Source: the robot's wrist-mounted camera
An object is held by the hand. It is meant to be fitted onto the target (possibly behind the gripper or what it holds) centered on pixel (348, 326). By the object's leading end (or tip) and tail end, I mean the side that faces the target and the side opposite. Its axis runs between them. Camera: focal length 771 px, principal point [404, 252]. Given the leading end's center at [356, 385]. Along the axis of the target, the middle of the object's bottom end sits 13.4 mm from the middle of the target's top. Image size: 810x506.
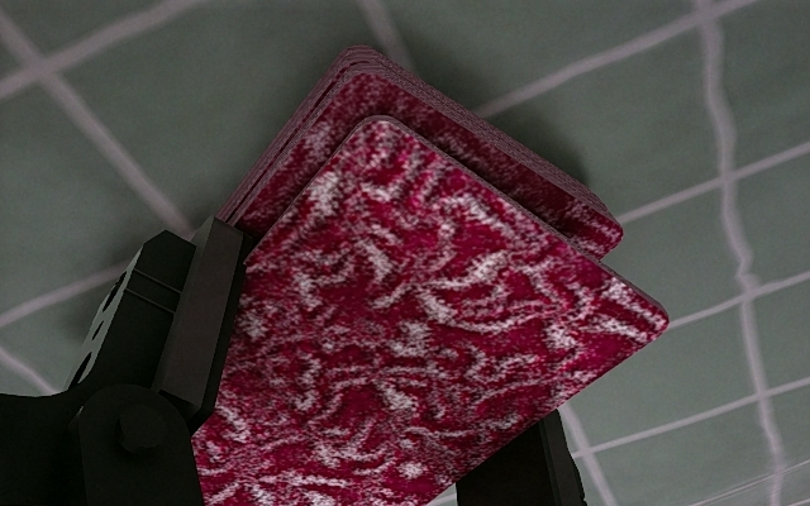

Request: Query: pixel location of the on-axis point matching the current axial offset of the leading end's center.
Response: [356, 385]

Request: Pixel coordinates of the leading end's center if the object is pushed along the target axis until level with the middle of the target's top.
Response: [348, 326]

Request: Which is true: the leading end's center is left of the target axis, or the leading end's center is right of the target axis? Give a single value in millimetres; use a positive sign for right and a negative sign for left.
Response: 0.1

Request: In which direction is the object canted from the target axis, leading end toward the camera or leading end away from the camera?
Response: away

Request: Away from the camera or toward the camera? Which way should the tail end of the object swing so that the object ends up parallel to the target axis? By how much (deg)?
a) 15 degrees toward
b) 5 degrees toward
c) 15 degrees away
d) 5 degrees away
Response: d

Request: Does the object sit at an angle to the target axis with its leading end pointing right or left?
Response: right

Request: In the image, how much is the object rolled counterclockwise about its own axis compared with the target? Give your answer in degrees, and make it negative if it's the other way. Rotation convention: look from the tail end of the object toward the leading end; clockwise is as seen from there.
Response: 0

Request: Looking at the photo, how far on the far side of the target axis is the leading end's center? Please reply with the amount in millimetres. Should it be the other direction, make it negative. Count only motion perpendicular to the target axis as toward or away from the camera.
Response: 0.1
